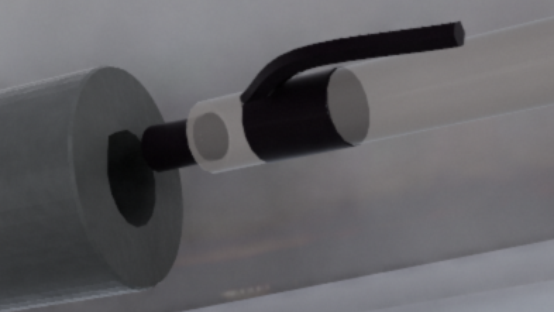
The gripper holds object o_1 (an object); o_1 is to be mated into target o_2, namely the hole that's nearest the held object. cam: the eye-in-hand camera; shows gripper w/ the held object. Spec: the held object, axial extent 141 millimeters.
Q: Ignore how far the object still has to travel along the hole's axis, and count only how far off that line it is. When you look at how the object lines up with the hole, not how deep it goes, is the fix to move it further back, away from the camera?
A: No

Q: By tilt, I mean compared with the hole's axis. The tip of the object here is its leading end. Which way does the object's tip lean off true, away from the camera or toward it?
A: Away
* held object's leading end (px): (155, 149)
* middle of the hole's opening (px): (130, 176)
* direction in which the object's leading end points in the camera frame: [-0.75, 0.18, 0.64]
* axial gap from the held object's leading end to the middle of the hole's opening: 3.3 mm
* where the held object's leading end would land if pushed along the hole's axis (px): (136, 153)
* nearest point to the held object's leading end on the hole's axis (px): (150, 172)
